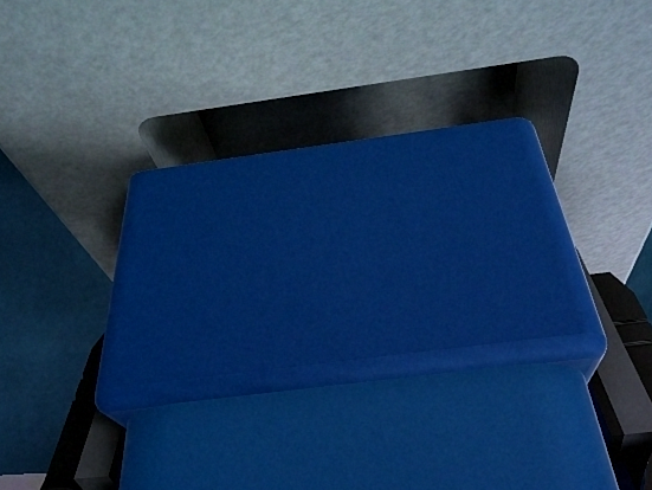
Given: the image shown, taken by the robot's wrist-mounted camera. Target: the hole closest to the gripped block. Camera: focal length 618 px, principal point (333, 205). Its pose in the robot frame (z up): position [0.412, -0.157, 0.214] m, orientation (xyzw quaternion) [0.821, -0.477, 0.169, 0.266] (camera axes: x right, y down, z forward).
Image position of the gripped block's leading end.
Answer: (348, 250)
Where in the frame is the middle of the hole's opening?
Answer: (371, 219)
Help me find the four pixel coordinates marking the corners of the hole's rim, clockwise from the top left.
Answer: (130, 120), (583, 52), (530, 285), (243, 320)
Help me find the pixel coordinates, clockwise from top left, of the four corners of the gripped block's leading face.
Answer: (121, 172), (536, 113), (501, 302), (233, 335)
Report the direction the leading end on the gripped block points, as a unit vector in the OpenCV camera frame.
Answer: [-0.06, -0.81, 0.58]
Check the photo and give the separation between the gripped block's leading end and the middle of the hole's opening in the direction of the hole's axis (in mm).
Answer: 2.6
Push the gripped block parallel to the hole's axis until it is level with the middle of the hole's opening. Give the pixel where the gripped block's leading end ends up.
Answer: (347, 239)
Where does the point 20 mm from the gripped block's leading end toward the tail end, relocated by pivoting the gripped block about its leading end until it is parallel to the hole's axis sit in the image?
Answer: (357, 344)
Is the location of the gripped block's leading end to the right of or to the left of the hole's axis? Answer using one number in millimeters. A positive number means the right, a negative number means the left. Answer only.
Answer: -5.1
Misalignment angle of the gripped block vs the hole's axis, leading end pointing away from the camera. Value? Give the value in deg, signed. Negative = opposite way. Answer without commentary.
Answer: -2
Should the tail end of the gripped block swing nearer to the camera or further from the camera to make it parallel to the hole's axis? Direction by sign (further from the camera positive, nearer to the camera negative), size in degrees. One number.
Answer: -2
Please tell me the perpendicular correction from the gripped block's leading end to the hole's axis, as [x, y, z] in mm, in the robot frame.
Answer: [5.7, 1.5, 5.1]
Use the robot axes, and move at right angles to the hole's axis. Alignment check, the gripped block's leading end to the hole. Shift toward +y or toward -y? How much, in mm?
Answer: 1.5 mm +y
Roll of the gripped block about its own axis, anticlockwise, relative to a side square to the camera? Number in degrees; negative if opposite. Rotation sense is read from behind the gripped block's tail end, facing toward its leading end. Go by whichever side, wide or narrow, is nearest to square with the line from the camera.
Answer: 4
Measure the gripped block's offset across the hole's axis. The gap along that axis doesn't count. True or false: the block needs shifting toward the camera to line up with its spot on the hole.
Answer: True
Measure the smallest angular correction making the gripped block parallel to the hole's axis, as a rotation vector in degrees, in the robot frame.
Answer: [-1, 1, -1]
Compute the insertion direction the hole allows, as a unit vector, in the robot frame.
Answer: [0.67, 0.00, -0.74]
